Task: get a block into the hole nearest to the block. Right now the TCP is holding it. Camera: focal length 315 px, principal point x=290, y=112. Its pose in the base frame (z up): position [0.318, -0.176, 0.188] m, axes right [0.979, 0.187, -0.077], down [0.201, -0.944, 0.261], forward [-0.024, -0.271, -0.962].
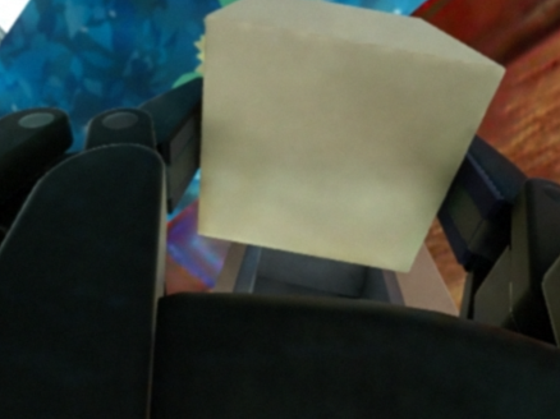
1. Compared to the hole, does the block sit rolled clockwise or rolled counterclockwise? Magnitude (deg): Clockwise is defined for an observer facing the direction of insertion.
Counterclockwise, 1.3°
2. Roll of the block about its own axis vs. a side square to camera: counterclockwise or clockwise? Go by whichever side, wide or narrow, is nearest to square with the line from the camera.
Counterclockwise
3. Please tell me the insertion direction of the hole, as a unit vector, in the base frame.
[0.00, -1.00, 0.00]
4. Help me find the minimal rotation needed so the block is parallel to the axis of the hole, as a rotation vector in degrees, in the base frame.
[-11, 0, -1]
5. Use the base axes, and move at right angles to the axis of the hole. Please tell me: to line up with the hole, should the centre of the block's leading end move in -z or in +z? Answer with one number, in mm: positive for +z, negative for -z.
-17
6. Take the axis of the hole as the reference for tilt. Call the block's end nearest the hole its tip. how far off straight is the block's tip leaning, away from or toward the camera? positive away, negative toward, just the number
+10.6°
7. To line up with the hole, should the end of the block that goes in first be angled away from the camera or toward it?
toward
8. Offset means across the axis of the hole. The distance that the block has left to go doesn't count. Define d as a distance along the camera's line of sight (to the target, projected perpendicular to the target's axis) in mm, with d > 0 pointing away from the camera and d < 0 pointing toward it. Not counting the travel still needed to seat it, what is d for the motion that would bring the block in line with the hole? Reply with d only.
20
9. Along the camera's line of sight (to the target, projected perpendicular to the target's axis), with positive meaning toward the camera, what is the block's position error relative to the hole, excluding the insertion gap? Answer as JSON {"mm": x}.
{"mm": 20}
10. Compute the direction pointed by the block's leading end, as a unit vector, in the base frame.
[0.01, -0.98, -0.18]
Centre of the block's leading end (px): x=306, y=186
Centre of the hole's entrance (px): x=321, y=276
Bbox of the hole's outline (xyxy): [241, 222, 405, 357]
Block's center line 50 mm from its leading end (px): x=337, y=53
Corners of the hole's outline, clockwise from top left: x=266, y=222, x=375, y=246, x=405, y=357, x=241, y=320
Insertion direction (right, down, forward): [-0.19, 0.94, 0.27]
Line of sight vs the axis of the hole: 49.0°
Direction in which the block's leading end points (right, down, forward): [-0.16, 0.88, 0.44]
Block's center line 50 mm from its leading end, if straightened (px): x=338, y=48
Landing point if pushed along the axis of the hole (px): x=280, y=299
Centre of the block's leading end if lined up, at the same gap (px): x=348, y=174
